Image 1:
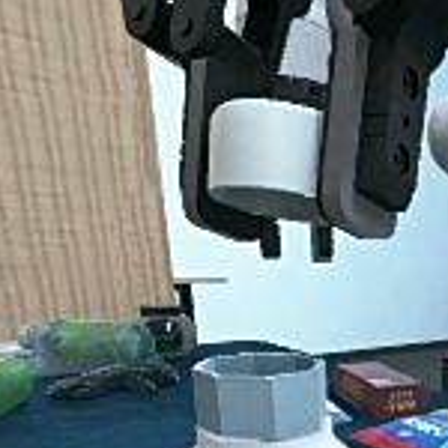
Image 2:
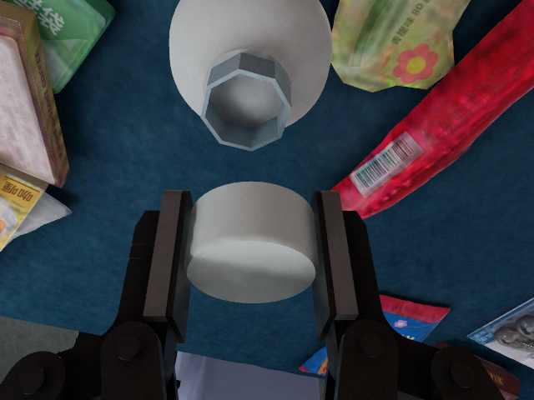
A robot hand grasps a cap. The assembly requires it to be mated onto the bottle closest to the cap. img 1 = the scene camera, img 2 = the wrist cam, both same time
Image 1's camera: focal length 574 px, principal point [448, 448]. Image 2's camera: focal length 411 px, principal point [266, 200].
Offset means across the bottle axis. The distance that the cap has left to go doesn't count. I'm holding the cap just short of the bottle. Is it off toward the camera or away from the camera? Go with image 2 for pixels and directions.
It's off away from the camera.
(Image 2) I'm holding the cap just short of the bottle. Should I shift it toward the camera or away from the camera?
I should shift it toward the camera.
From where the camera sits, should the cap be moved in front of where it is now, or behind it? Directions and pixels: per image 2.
in front
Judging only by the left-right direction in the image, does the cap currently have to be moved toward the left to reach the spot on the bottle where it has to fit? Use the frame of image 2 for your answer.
Yes
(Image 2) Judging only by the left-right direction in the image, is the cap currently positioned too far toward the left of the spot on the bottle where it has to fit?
No
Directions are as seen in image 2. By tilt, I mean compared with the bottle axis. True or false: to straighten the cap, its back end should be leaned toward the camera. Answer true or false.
true
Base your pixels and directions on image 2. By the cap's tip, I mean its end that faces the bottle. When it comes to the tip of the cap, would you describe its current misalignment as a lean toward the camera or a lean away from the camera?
Toward
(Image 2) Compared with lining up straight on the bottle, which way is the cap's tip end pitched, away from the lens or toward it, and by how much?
Toward the lens, 11°
